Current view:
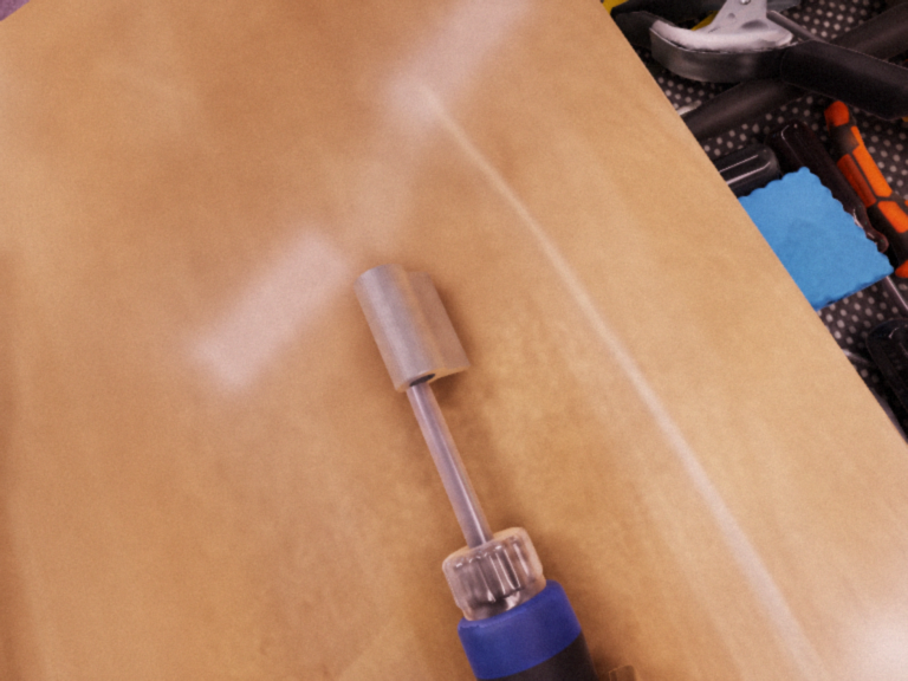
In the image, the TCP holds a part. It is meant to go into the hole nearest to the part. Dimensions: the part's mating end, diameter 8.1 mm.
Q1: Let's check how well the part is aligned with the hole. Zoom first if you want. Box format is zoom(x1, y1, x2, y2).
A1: zoom(360, 330, 500, 470)
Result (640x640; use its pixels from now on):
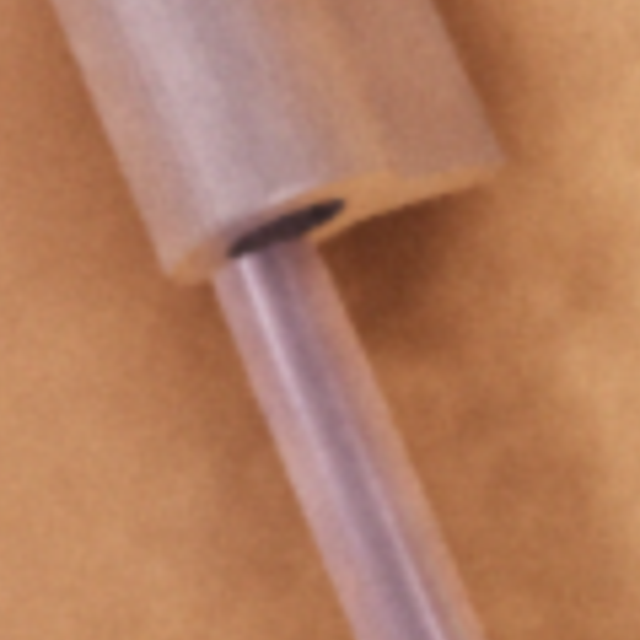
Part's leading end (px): [262, 260]
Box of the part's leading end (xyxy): [211, 236, 312, 283]
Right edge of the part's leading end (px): [313, 238]
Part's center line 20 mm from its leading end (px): [372, 523]
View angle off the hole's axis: 78°
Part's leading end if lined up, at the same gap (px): [294, 245]
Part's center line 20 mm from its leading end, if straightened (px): [374, 522]

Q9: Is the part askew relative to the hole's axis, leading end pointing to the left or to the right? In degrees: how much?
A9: 0°

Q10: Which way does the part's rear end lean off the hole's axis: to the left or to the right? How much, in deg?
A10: 0°
